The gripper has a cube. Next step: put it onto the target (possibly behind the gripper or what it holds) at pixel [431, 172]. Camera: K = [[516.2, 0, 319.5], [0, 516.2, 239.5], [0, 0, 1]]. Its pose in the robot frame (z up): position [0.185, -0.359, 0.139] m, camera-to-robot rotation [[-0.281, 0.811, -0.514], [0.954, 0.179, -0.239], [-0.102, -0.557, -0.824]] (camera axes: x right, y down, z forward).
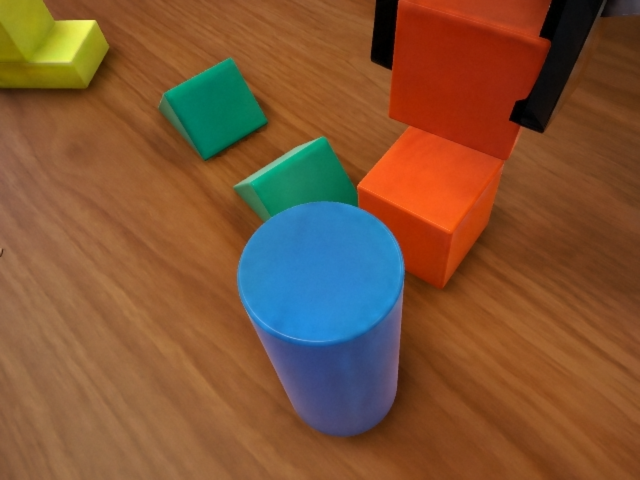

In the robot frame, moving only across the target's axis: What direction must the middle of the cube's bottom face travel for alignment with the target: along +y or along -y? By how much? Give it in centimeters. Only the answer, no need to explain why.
-y, 0.7 cm
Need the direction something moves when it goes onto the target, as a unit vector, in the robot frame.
[0.00, 0.00, -1.00]
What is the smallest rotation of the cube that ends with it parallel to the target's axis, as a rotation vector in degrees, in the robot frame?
[4, 0, 0]
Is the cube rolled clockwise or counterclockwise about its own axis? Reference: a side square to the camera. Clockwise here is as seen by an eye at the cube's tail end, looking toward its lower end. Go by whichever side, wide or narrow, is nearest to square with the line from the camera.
clockwise
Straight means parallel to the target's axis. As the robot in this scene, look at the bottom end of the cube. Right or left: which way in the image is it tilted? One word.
left
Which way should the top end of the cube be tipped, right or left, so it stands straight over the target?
It should be tipped left.
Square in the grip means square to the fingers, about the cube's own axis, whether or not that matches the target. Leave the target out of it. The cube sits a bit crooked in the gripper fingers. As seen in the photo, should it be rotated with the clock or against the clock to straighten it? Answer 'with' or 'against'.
with
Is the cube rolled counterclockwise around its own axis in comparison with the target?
yes
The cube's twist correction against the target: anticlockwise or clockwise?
The twist correction is clockwise.
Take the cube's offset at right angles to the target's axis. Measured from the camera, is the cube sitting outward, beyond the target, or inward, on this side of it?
Outward
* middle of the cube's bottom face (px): (469, 100)
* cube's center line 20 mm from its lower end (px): (488, 24)
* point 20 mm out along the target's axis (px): (437, 116)
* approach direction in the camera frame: [0.10, 0.56, 0.82]
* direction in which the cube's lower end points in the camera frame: [0.04, 0.55, 0.84]
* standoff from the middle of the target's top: 2.2 cm
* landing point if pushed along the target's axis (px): (458, 164)
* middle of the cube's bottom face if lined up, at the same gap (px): (438, 109)
